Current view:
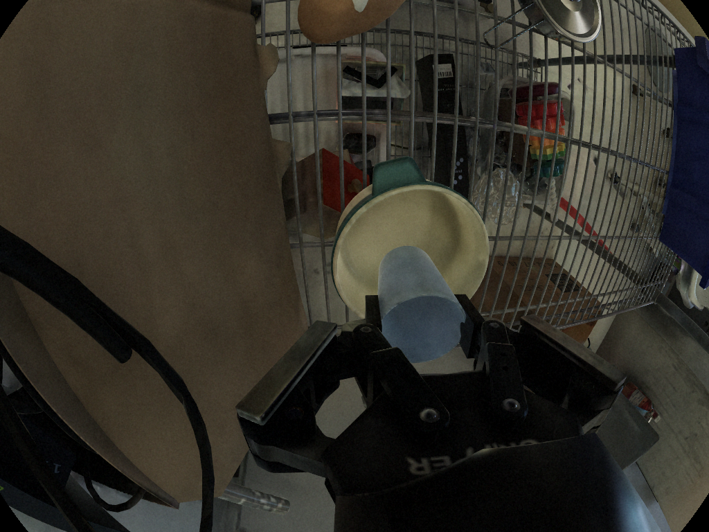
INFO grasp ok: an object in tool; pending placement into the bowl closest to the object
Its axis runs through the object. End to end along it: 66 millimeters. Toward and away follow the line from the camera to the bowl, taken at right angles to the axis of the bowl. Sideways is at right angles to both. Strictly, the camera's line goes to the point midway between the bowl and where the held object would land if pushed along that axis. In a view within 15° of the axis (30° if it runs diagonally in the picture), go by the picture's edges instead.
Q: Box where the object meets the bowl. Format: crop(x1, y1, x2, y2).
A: crop(220, 60, 590, 430)
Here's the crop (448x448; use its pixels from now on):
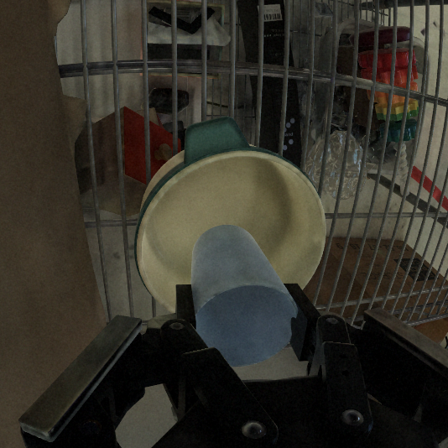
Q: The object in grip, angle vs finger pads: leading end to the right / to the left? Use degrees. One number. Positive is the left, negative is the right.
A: 1
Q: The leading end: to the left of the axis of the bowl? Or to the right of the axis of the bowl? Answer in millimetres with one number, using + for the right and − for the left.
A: -7.8
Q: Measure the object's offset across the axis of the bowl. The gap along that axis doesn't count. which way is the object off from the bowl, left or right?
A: left
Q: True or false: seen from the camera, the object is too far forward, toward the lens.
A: True
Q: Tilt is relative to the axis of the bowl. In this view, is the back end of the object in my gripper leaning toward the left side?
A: Yes
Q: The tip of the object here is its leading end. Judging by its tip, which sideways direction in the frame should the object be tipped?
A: Left
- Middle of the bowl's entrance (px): (238, 251)
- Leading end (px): (224, 253)
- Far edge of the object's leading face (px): (236, 276)
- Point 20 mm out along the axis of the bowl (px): (247, 268)
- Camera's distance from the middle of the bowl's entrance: 22.0 cm
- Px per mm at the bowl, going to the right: 1.6
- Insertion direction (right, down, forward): [-0.09, -0.48, 0.87]
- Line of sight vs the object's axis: 31°
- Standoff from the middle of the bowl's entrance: 8.8 mm
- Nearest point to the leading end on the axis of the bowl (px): (242, 258)
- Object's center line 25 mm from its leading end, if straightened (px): (235, 276)
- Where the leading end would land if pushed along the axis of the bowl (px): (221, 246)
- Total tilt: 6°
